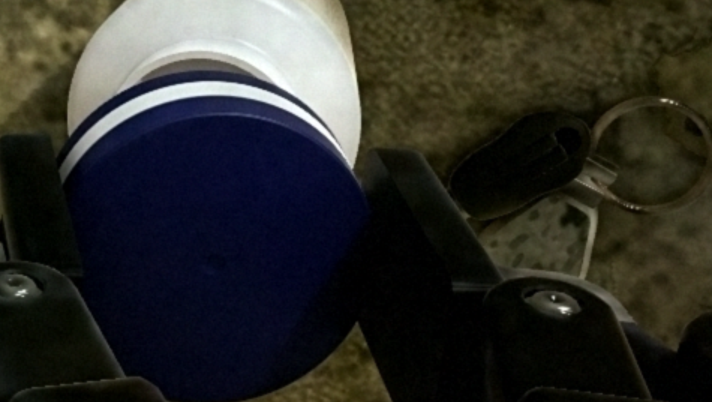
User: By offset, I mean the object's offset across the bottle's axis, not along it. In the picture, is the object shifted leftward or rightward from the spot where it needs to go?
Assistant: It's shifted rightward.
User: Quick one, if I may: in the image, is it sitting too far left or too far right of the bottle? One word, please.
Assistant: right
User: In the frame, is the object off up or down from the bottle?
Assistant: up
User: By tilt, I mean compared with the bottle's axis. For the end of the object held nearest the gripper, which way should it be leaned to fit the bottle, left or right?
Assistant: left
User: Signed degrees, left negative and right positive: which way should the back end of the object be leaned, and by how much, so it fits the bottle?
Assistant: -13°
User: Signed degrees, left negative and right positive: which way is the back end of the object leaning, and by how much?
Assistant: +13°
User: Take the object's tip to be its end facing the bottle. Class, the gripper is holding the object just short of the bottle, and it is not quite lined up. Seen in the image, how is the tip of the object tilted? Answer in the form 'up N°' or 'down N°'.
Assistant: up 9°
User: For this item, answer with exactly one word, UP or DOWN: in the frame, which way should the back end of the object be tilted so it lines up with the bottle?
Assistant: UP
